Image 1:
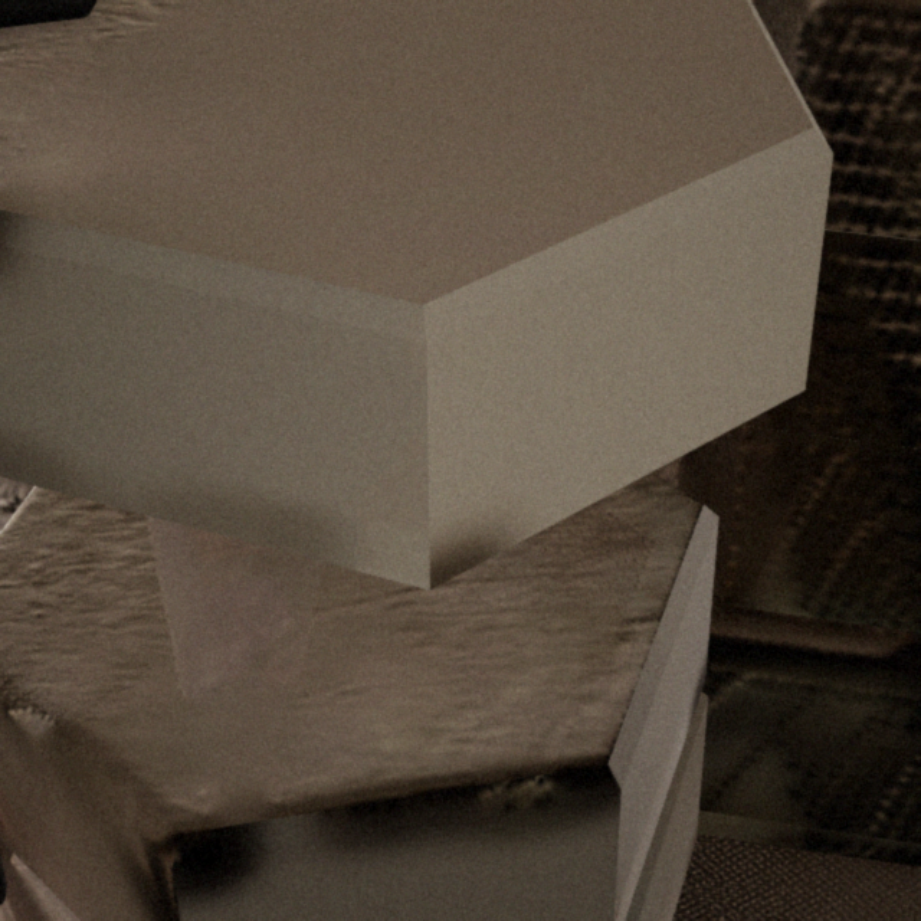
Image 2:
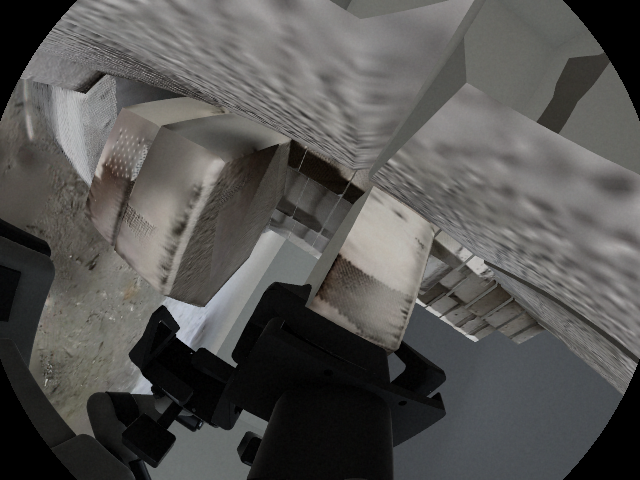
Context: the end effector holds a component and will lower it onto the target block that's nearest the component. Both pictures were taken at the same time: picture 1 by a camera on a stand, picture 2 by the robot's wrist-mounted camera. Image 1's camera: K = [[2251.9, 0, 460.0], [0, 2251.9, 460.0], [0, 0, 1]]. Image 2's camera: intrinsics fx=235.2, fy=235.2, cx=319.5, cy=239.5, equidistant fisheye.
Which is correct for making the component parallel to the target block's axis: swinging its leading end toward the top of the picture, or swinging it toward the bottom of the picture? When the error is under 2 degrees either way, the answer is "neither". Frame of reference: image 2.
neither
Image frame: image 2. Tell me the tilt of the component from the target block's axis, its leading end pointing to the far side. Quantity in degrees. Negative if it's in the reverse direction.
-0.8
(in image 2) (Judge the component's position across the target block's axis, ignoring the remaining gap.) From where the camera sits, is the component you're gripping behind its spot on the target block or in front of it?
Behind
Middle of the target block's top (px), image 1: (331, 557)
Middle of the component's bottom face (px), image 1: (367, 296)
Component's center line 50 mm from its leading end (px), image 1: (362, 125)
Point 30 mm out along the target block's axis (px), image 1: (327, 474)
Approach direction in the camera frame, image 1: [0.01, 0.79, 0.61]
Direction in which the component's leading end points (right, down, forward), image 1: [0.00, 0.78, 0.63]
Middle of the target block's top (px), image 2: (240, 228)
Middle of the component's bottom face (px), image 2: (315, 272)
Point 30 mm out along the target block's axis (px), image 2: (263, 243)
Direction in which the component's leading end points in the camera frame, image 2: [-0.86, -0.52, 0.00]
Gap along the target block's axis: 92.3 mm
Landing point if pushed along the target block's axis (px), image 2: (245, 229)
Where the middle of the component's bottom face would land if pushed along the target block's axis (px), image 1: (377, 572)
